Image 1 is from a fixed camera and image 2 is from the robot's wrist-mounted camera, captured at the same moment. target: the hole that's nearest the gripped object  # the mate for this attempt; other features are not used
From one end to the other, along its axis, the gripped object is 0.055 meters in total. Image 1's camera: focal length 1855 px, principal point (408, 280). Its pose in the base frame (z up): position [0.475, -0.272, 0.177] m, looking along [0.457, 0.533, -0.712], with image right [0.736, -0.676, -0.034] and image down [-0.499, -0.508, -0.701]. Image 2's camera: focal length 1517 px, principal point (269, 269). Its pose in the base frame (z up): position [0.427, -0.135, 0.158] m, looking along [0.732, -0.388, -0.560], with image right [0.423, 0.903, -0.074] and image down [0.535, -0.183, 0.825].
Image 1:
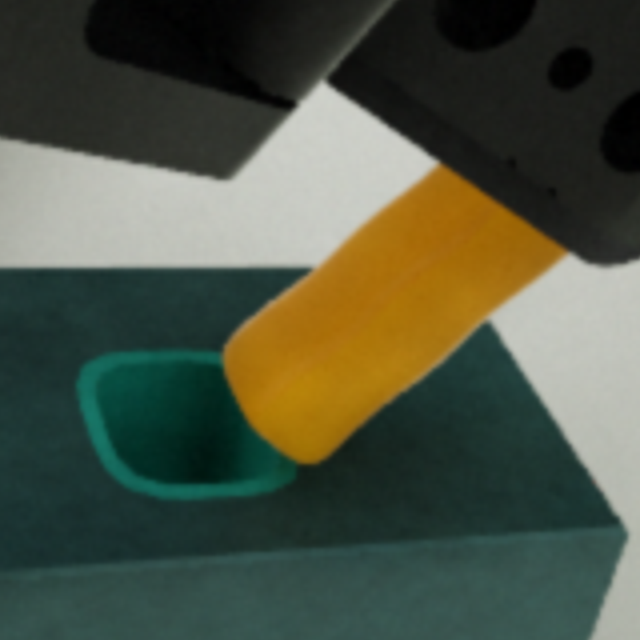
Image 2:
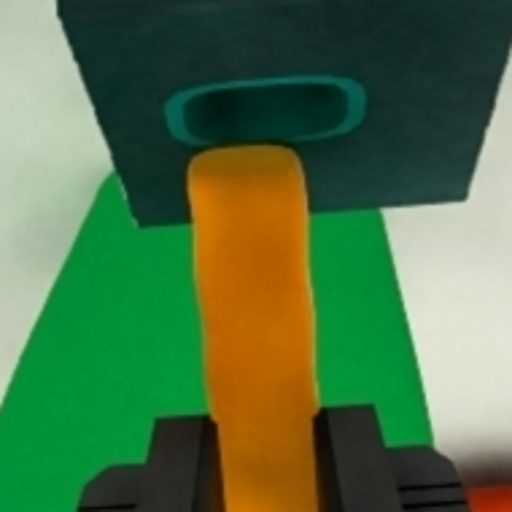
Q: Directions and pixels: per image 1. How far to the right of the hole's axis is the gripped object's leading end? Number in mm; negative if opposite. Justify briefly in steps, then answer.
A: Leading end at (259, 412), hole at (187, 420)
Gap along the axis ≈ 2.5 mm
Pushed straight in, it lands at (254, 437)
Its miss has a component of 69.3 px to the right
Scale that way ≈ 12.8 px/mm
Offset = 69.3 / 12.8 = 5.4 mm
So: 5.4
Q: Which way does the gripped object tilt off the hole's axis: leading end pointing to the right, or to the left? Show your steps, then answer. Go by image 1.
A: Leading end at (259, 412)
20 mm back along its center line: (455, 247)
If it were straight, that would be at (309, 193)
The difference has a component of 159.7 px to the right
At about 13.45 px/mm, that's 159.7 / 13.45 = 11.9 mm
Its back end leans asin(11.9 / 20) = 37° that way, so its leading end points to the left
So: Left
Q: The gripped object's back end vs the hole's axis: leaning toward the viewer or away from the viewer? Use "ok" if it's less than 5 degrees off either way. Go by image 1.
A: Away
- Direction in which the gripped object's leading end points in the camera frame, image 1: [-0.76, 0.64, 0.14]
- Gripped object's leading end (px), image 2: (243, 157)
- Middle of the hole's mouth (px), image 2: (266, 113)
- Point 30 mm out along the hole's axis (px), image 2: (291, 428)
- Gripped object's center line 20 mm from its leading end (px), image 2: (258, 343)
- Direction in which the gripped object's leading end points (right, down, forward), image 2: [-0.07, -0.91, -0.40]
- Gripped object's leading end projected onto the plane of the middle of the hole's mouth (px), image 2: (241, 133)
